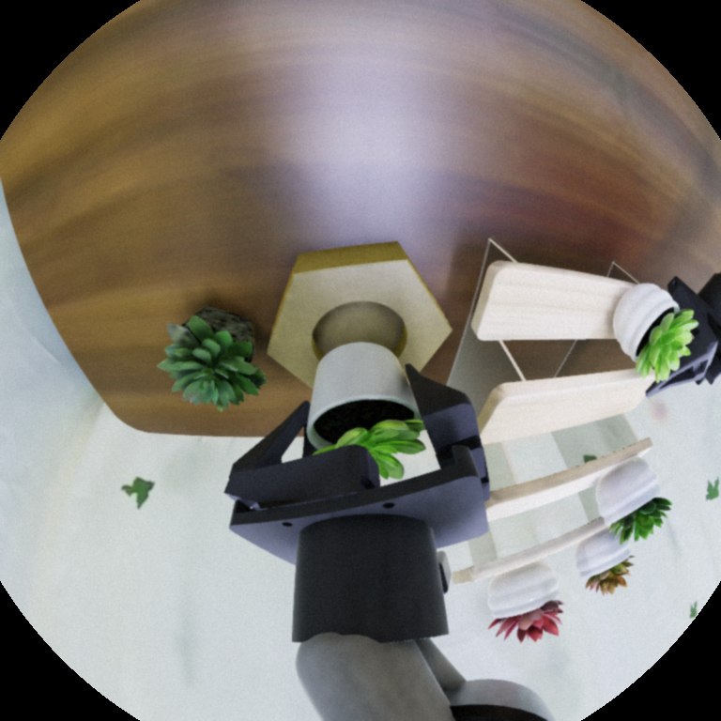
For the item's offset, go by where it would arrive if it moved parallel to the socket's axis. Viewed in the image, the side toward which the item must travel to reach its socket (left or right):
Right
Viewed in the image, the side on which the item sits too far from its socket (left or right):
Left
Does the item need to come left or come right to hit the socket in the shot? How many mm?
Right, 3.7 mm
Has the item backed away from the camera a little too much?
Yes
